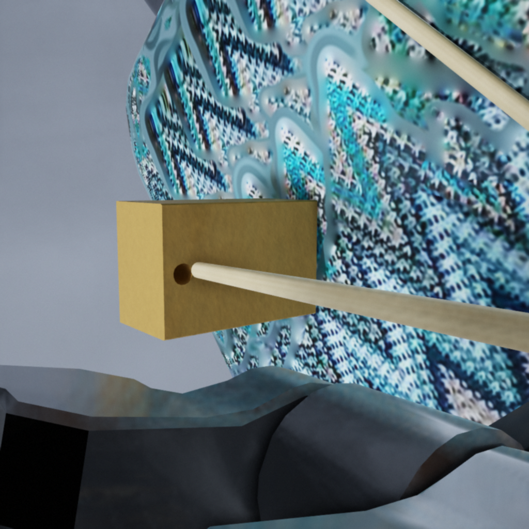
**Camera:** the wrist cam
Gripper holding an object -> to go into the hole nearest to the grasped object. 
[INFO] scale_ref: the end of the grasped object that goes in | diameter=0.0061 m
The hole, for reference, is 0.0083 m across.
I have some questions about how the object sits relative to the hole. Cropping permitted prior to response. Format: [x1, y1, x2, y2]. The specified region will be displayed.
[150, 220, 260, 330]
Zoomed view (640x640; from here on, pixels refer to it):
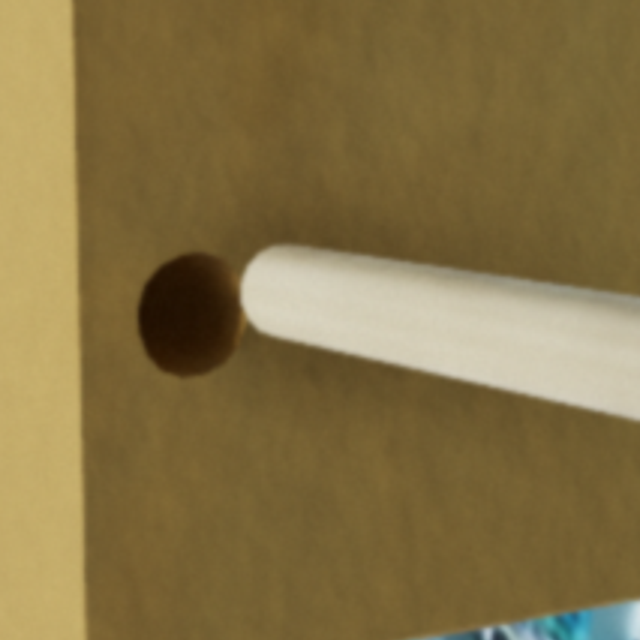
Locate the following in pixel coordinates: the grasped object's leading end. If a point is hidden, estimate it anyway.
[277, 289]
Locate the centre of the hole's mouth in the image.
[192, 315]
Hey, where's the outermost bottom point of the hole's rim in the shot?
[178, 377]
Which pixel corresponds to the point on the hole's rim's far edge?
[245, 326]
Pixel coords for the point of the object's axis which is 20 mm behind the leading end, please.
[411, 315]
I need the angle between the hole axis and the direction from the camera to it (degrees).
32°
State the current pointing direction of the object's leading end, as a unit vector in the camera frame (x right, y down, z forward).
[-0.50, -0.07, 0.86]
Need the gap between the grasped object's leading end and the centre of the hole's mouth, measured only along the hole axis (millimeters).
10 mm
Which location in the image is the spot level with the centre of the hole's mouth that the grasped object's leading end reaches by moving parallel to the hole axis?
[199, 272]
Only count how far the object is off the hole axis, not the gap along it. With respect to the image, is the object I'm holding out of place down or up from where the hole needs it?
up
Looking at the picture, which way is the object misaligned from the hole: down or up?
Up
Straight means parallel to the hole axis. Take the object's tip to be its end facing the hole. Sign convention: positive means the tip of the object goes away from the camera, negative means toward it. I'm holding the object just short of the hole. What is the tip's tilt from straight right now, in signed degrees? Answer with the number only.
9
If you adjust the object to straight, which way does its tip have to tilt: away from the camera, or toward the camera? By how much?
Toward the camera, 9 degrees
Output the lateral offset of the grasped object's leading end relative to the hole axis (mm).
3 mm
